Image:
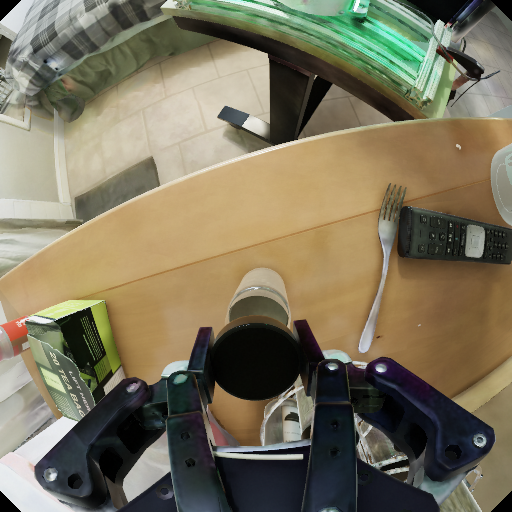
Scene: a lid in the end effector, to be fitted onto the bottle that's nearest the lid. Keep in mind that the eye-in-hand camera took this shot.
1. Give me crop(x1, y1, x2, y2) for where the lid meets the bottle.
crop(170, 290, 340, 460)
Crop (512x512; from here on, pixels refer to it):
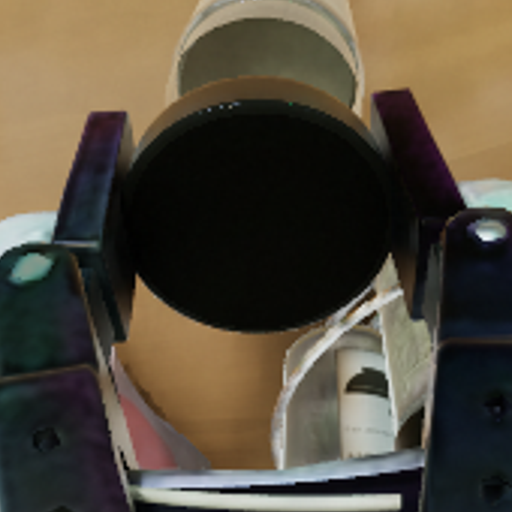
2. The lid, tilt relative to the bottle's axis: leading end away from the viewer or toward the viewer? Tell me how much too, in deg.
2.7 deg away
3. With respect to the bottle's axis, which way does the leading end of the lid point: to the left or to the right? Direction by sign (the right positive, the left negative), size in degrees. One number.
-4.2
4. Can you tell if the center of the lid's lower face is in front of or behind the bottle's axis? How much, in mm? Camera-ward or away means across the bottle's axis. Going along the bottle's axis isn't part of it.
6.6 mm behind
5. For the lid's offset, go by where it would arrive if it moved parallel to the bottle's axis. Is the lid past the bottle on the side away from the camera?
Yes
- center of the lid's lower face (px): (257, 194)
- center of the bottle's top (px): (265, 89)
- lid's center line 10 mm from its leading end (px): (258, 223)
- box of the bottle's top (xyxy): [180, 7, 351, 164]
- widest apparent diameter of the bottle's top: 172 px
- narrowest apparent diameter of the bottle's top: 156 px
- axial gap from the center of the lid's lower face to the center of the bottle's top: 33.6 mm
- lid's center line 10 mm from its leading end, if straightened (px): (253, 224)
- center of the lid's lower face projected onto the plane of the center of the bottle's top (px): (267, 117)
